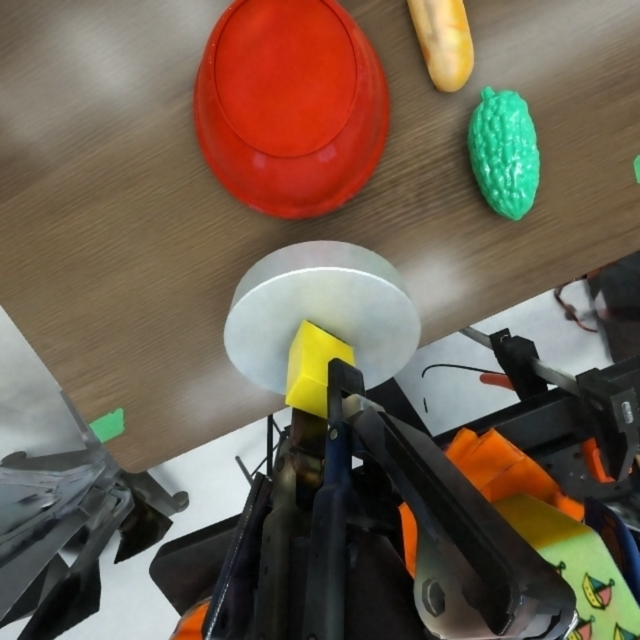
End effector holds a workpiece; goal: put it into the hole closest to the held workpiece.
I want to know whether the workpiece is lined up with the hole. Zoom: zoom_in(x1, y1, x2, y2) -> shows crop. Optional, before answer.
zoom_in(260, 230, 410, 380)
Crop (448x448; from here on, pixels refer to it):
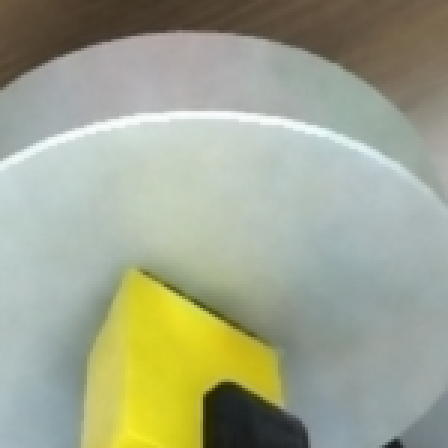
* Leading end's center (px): (181, 354)
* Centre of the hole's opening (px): (189, 357)
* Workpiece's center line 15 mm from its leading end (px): (183, 411)
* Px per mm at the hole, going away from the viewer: 3.0
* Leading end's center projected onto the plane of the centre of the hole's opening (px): (181, 346)
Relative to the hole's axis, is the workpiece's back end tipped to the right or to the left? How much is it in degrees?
Left, 1°
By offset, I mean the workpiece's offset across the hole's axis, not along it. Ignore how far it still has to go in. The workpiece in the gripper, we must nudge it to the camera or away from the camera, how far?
Away from the camera, 4 mm.
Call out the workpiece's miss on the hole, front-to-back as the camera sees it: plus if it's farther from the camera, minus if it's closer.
-4 mm
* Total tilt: 2°
